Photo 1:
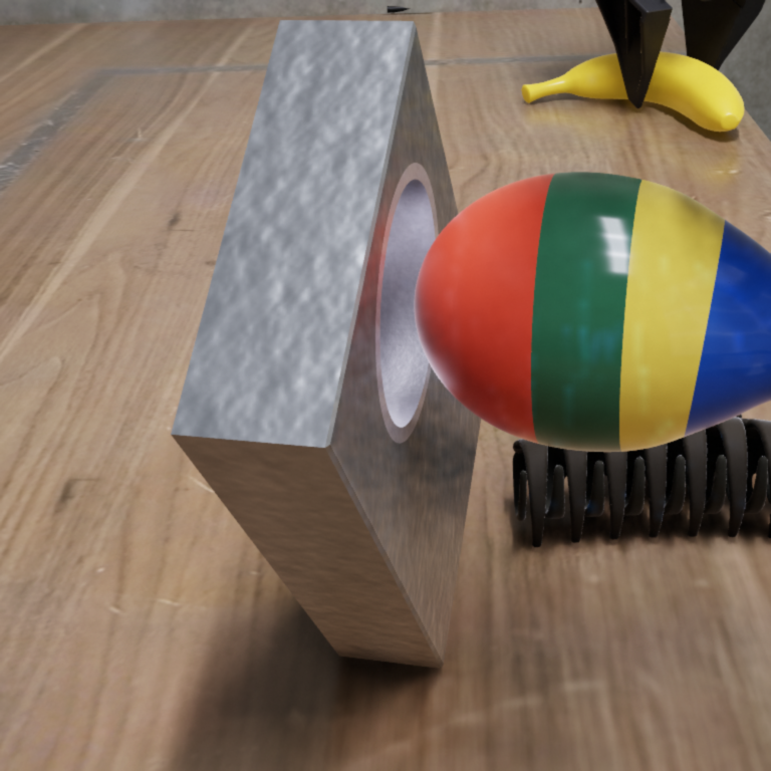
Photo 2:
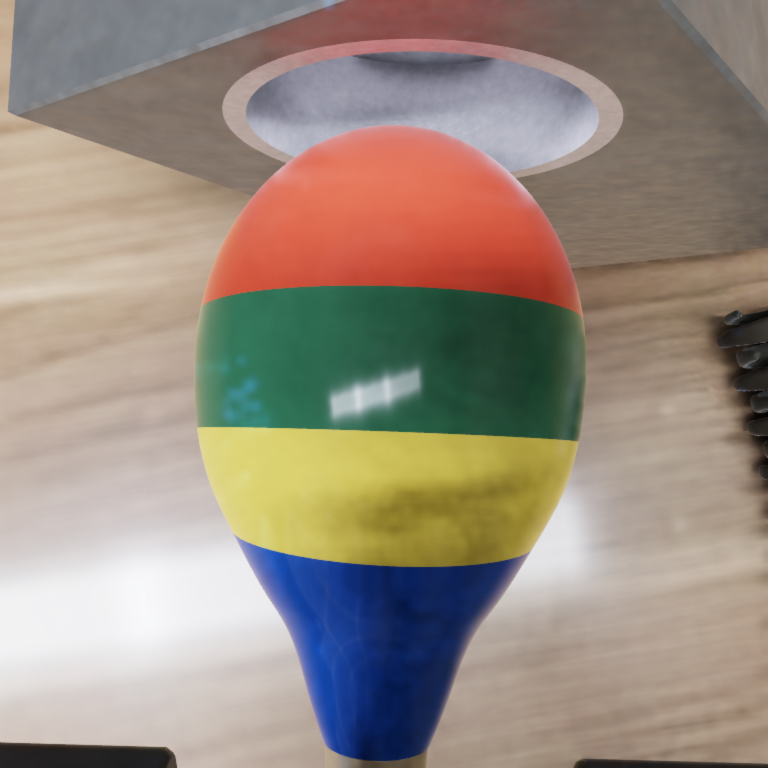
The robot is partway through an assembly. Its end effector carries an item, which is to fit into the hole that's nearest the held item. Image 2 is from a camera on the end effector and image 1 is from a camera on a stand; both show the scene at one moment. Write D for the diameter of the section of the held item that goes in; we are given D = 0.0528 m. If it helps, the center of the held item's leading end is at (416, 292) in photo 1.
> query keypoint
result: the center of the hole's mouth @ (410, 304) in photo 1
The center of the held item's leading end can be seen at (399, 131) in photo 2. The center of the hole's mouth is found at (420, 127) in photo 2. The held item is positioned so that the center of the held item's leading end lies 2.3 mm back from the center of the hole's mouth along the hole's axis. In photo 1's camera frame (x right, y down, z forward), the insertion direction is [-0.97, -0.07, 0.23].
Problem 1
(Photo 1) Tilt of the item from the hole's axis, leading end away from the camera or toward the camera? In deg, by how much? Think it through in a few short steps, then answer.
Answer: If it were straight, the item would be seen about 78° from end-on
It's seen about 79° from end-on
Its back end leans 79 - 78 = 1° away from the camera, so its leading end points toward the camera
Answer: 1 degree toward

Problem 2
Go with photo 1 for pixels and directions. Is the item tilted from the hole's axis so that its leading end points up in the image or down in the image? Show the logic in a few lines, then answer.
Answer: Leading end at (416, 292)
50 mm back along its center line: (654, 320)
If it were straight, that would be at (656, 306)
The difference has a component of 14.3 px down in the image
At about 4.91 px/mm, that's 14.3 / 4.91 = 2.9 mm
Its back end leans asin(2.9 / 50) = 3° that way, so its leading end points up in the image
Answer: up

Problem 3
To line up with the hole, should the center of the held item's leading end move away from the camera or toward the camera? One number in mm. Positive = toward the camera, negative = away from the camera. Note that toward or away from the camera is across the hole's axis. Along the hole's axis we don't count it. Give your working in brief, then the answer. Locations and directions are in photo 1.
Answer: Photo 1: leading end at (416, 292), hole at (410, 304)
Photo 2: leading end at (399, 131), hole at (420, 127)
Let g be the gap along the axis, d the offset away from photo 1's camera, and s the offset downward in photo 1
s ≈ -2.5 mm
In photo 1 it looks 1.2 mm out along the axis: 0.98 g + 0.22 d = 1.2
In photo 2 it looks -3.3 mm across the axis (right is positive): 0.91 d - 0.42 s = -3.3
Solving: g = 2.3 mm, d = -4.8 mm
Answer: -4.8

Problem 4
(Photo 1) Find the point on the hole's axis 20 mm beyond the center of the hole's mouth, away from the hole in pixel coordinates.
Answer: (501, 309)

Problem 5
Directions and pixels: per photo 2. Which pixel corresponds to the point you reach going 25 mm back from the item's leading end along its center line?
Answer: (392, 297)

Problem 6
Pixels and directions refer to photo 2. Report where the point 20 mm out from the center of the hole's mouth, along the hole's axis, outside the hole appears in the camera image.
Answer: (417, 254)

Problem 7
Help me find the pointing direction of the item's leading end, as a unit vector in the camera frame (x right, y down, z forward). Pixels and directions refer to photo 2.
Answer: [0.04, -1.00, 0.02]

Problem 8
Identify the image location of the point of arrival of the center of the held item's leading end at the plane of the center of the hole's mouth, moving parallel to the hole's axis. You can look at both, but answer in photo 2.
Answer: (399, 116)

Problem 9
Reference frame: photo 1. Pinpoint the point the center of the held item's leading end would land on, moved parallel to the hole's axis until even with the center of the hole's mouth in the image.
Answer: (406, 292)
